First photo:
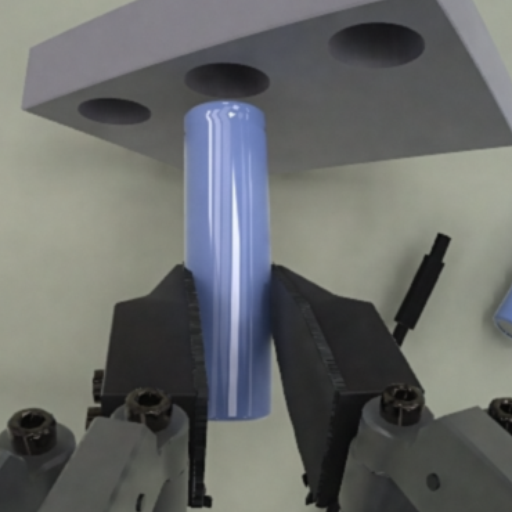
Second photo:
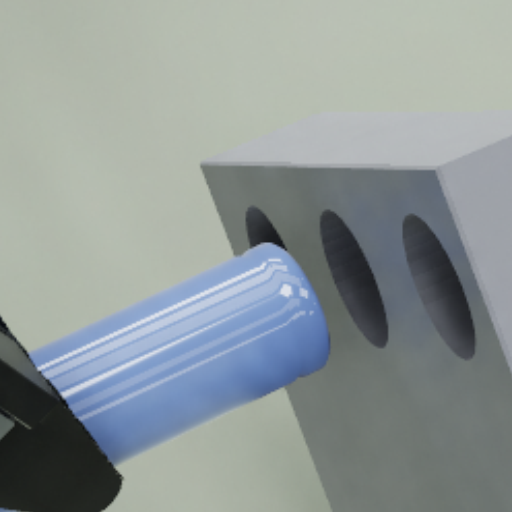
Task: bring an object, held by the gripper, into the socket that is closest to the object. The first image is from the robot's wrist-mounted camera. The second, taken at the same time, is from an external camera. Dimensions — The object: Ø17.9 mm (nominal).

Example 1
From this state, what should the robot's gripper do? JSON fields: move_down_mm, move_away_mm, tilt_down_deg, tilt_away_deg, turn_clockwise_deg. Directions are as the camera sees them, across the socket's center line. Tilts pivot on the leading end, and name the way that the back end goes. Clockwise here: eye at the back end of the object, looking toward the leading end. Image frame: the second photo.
{"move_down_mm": 0.0, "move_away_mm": -0.4, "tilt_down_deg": -2, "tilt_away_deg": 3, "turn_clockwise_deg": 0}
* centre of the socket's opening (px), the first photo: (227, 81)
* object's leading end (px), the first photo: (224, 114)
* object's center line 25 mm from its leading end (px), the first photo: (227, 225)
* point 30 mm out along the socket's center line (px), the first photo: (221, 211)
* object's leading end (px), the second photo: (299, 302)
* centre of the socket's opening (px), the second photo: (353, 279)
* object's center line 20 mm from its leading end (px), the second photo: (165, 365)
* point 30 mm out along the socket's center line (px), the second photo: (146, 367)
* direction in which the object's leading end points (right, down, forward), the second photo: [0.85, -0.40, 0.33]
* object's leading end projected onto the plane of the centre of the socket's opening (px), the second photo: (353, 279)
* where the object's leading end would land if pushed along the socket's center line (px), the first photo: (225, 82)
